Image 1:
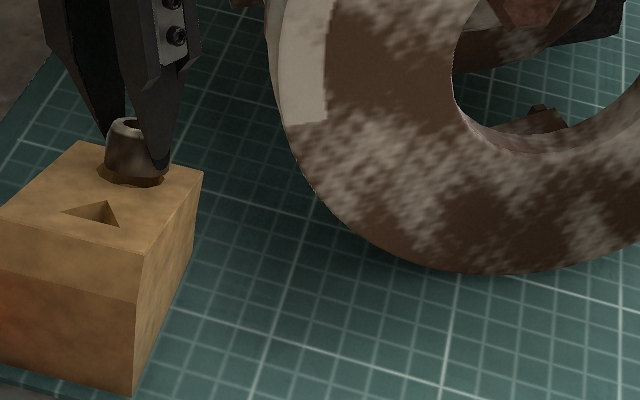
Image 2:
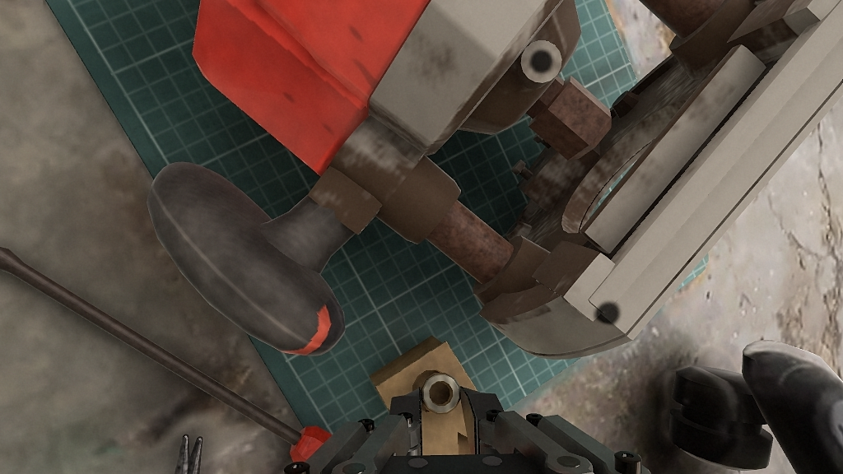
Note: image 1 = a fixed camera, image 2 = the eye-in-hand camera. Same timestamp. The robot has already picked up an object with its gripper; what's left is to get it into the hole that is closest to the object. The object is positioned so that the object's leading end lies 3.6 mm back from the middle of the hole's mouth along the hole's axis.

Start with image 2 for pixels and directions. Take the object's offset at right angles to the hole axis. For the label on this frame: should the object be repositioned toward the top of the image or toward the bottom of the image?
Top
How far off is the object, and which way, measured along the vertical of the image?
0.9 mm toward the bottom
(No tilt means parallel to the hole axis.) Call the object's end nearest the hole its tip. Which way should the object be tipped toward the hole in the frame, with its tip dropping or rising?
rising
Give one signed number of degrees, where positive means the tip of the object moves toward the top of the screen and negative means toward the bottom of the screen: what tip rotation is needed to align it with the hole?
2
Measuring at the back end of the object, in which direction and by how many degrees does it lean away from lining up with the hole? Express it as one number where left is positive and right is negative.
+5°
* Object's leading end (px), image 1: (136, 167)
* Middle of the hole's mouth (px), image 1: (130, 174)
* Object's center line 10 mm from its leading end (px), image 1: (140, 134)
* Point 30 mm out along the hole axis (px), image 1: (145, 78)
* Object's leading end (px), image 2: (439, 393)
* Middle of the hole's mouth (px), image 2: (432, 391)
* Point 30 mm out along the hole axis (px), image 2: (440, 392)
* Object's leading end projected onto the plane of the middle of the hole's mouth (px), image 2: (438, 393)
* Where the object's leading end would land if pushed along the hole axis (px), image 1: (134, 178)
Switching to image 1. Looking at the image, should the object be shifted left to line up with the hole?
Yes
